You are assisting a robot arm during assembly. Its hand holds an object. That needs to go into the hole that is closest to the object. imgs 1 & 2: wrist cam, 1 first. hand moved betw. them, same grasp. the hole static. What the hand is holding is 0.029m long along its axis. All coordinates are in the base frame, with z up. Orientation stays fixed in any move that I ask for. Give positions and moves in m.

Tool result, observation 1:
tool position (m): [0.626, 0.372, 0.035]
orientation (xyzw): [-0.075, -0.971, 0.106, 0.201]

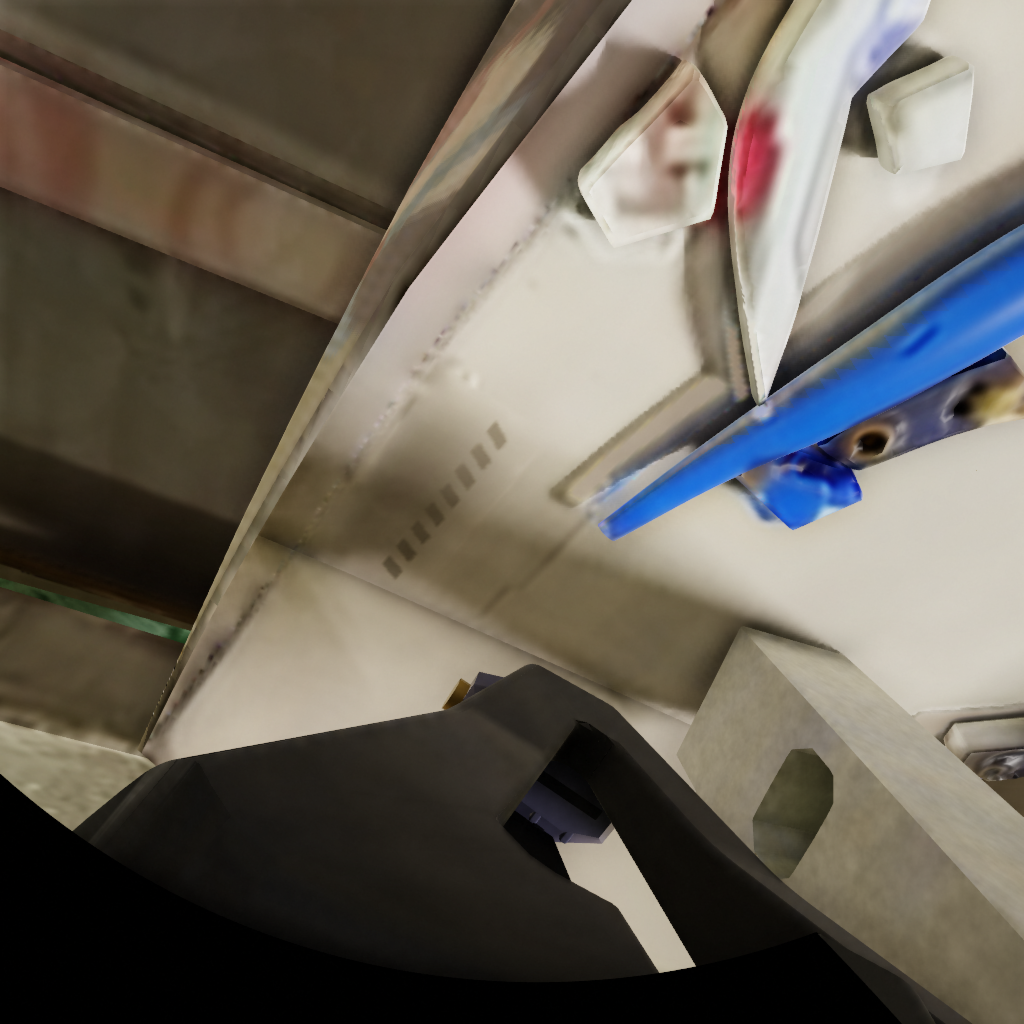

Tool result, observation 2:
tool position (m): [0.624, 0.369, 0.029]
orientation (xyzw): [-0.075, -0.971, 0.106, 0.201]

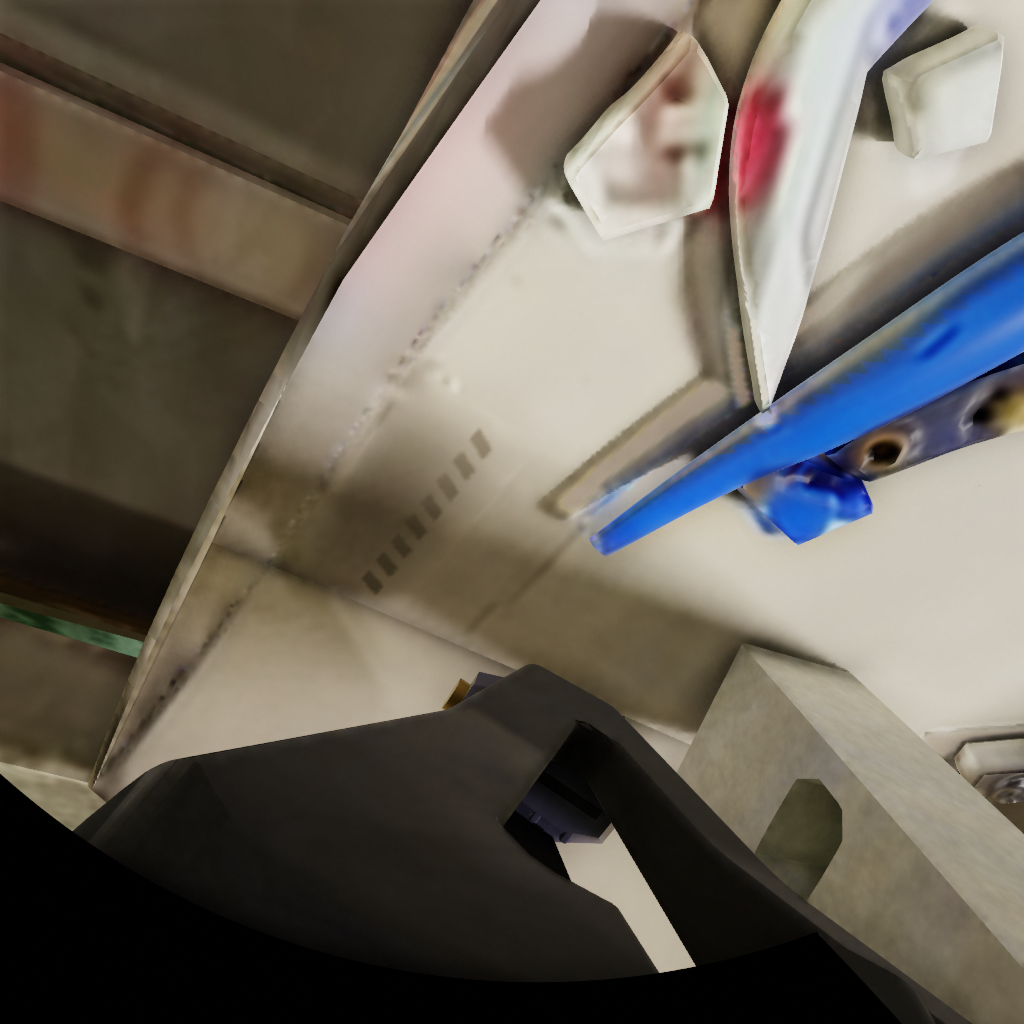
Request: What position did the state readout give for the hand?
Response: [0.624, 0.369, 0.029]
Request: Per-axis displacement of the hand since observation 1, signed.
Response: [-0.002, -0.003, -0.006]
